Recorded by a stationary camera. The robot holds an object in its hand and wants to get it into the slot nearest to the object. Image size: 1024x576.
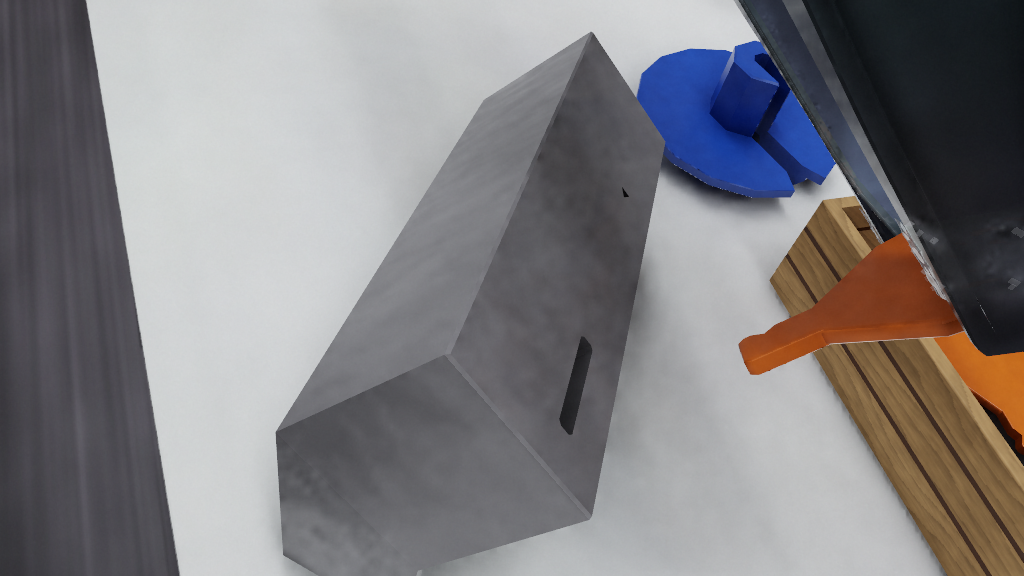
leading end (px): (743, 359)
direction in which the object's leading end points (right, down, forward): [-0.87, 0.43, 0.25]
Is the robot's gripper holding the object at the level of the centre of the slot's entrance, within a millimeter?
no
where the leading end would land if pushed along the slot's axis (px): (590, 416)
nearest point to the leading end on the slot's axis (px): (728, 322)
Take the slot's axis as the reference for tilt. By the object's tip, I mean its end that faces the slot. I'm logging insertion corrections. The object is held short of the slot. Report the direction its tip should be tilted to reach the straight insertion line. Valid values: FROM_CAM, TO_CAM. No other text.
FROM_CAM
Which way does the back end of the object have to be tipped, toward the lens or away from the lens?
Toward the lens
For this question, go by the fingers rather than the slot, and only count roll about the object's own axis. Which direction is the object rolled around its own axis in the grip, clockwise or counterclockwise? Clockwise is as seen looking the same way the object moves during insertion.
counterclockwise
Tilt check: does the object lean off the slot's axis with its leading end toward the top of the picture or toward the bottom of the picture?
down
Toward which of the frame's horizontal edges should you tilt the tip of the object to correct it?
Toward the top edge
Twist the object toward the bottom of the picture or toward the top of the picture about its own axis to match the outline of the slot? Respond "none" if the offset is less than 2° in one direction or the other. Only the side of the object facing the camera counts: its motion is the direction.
down
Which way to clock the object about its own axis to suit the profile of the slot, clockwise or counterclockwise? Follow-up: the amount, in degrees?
counterclockwise, 7°
